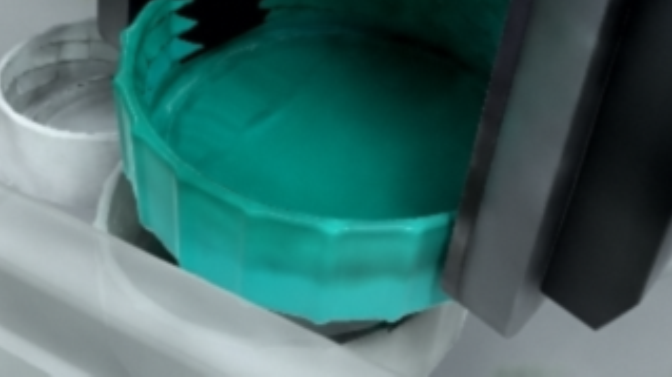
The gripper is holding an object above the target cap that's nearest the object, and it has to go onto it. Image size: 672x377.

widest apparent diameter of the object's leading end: 423 px
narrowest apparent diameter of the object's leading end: 304 px
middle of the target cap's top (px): (304, 192)
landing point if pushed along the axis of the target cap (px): (340, 234)
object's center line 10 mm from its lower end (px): (363, 71)
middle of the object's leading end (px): (349, 151)

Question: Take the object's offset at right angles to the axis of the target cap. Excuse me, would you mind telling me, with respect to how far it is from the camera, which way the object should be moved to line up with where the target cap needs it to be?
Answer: Farther from the camera

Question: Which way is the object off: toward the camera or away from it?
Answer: Toward the camera, 6.1 mm.
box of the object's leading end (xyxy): [125, 26, 548, 332]
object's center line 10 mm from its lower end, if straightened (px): (358, 64)

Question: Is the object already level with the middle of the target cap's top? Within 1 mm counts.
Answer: no

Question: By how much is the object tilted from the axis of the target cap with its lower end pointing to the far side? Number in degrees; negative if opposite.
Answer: +5.7
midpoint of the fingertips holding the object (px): (350, 127)
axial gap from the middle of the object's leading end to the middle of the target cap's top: 10.5 mm
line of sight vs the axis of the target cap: 49.0°
